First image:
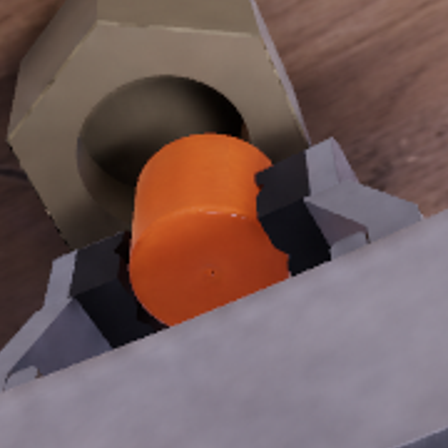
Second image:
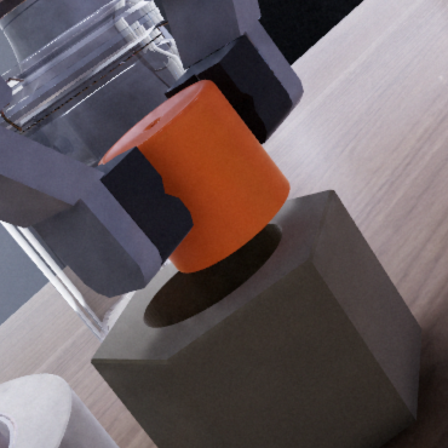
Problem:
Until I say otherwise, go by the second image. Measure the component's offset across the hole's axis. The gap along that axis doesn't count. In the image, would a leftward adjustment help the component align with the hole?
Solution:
Yes
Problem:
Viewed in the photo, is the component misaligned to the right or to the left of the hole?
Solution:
Right
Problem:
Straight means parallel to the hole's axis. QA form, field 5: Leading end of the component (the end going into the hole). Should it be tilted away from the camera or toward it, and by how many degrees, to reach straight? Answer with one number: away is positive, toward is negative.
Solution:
-2.0°
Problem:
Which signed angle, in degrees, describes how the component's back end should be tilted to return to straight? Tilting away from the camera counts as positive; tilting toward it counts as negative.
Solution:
+2.0°
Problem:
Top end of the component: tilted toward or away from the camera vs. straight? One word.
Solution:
toward
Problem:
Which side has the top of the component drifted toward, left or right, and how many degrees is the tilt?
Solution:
Left, 4.1°
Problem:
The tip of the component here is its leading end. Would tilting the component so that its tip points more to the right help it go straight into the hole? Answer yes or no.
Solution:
no
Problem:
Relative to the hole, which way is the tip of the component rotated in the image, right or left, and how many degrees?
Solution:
Right, 4.1 degrees
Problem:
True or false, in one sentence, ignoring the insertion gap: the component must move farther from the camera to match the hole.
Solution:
True, it must move farther from the camera.
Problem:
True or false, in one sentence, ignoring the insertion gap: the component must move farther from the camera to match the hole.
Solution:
True, it must move farther from the camera.
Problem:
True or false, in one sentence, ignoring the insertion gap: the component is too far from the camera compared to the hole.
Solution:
False, it is not too far from the camera.
